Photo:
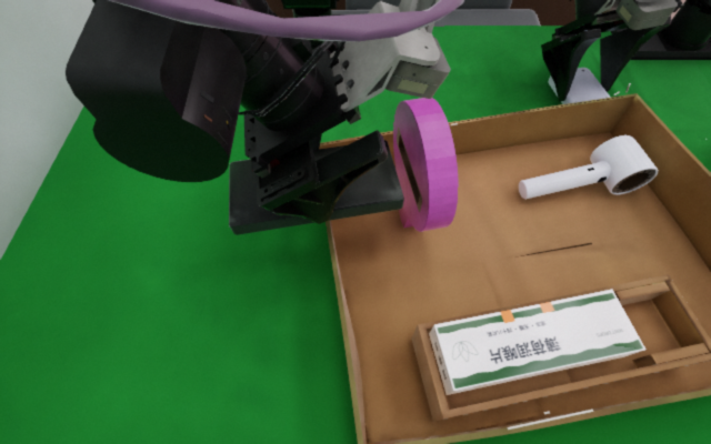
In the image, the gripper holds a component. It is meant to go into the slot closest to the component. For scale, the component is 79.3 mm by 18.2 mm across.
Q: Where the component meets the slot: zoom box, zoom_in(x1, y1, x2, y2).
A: zoom_in(180, 50, 490, 360)
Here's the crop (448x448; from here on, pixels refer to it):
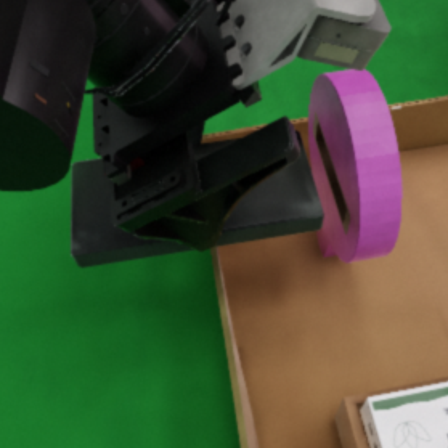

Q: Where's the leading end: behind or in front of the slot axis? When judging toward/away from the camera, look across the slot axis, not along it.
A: in front

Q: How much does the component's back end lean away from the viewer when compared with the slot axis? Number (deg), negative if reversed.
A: 0.3
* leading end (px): (311, 177)
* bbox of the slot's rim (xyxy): [315, 120, 346, 225]
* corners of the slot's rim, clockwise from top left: (317, 120), (346, 208), (343, 225), (315, 138)
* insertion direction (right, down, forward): [0.98, -0.17, 0.07]
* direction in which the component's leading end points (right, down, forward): [0.99, -0.16, 0.07]
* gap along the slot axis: 17.4 mm
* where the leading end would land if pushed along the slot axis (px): (335, 173)
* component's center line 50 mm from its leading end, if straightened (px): (239, 189)
